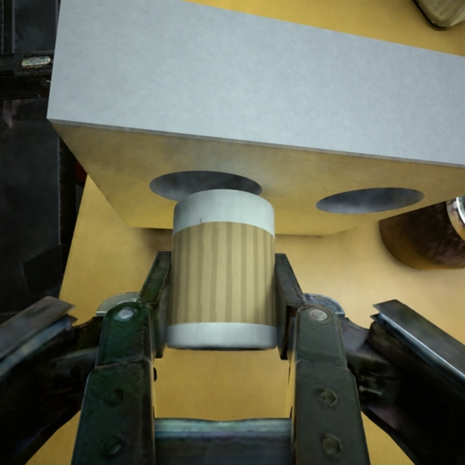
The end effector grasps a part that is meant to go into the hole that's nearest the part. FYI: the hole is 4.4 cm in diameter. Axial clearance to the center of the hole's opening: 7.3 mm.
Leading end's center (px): (224,214)
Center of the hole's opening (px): (206,190)
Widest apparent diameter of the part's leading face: 100 px
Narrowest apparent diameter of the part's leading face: 45 px
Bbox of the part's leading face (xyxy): [174, 189, 274, 234]
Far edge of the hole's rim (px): (207,204)
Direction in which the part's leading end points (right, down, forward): [0.01, -0.92, 0.39]
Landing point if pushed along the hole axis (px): (224,198)
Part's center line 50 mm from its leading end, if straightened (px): (222,336)
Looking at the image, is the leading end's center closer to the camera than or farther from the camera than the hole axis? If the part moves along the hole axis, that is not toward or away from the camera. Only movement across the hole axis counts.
Farther
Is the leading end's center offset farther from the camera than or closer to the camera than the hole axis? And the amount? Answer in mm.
Farther, 10.6 mm
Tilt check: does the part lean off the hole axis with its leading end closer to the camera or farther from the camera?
Farther
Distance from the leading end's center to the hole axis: 13.0 mm
